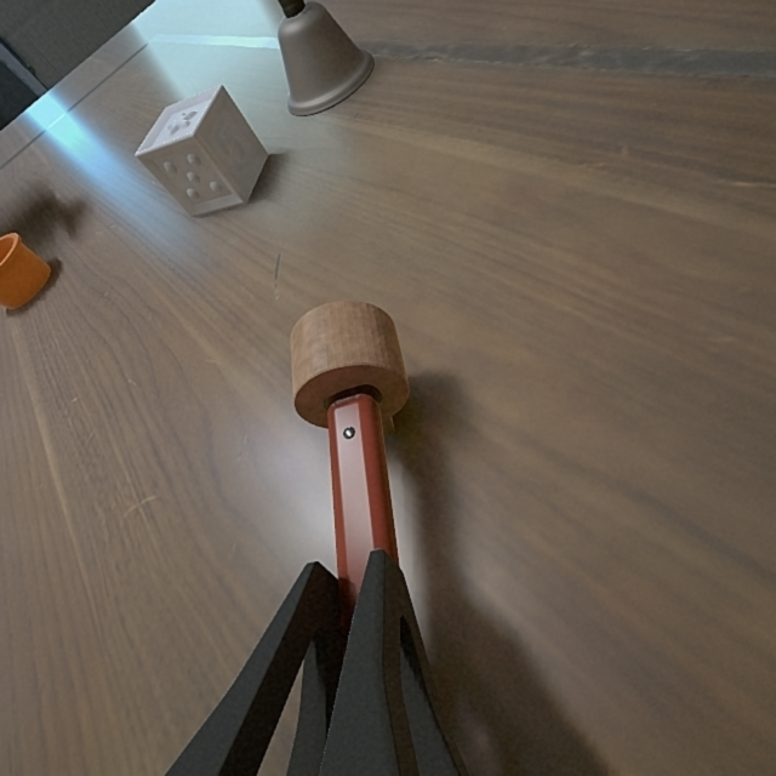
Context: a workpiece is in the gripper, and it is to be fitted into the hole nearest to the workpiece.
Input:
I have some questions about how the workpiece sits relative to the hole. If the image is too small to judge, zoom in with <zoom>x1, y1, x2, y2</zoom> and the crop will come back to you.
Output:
<zoom>240, 300, 500, 560</zoom>
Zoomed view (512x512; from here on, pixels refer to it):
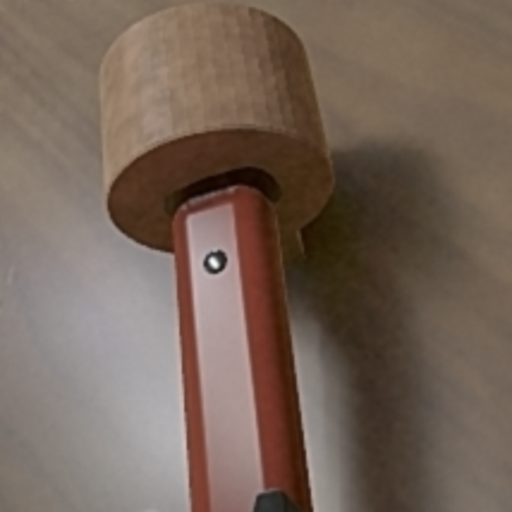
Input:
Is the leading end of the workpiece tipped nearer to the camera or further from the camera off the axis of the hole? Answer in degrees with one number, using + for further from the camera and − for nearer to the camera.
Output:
-7
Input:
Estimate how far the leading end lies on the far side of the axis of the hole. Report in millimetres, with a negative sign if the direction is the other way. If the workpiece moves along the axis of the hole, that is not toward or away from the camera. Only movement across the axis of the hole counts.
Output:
-2
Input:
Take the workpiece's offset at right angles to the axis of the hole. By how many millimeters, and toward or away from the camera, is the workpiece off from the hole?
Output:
2 mm toward the camera.
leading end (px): (222, 196)
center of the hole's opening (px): (221, 198)
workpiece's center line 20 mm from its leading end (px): (233, 307)
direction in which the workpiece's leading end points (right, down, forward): [-0.12, -0.88, 0.46]
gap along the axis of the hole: 1 mm
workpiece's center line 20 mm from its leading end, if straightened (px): (236, 300)
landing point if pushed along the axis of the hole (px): (221, 191)
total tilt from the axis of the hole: 7 degrees
